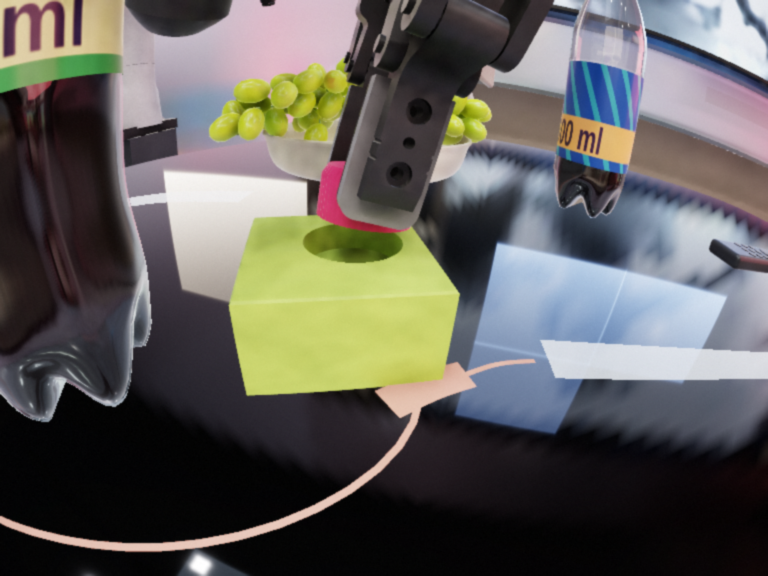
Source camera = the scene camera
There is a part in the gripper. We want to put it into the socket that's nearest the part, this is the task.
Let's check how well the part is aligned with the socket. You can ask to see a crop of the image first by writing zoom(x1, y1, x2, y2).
zoom(280, 150, 460, 330)
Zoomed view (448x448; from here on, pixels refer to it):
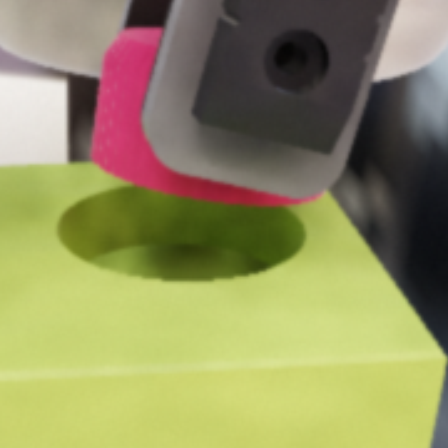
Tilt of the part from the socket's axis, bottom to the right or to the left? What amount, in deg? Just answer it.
6 degrees left
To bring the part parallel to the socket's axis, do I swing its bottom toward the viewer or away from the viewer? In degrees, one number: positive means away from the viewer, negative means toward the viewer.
6
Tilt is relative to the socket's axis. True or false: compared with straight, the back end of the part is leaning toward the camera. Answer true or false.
false
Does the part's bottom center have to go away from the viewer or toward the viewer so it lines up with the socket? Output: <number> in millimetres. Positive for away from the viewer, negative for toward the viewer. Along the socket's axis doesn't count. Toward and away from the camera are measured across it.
-3.8
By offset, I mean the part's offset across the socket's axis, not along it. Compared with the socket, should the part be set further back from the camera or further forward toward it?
Further forward
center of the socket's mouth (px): [181, 225]
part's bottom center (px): [208, 168]
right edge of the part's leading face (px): [325, 186]
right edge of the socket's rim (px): [305, 230]
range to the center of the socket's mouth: 12.2 cm
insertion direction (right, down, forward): [-0.06, 0.87, 0.50]
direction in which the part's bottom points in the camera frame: [-0.17, 0.90, 0.40]
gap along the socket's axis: 6.5 mm
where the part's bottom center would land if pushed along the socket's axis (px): [206, 215]
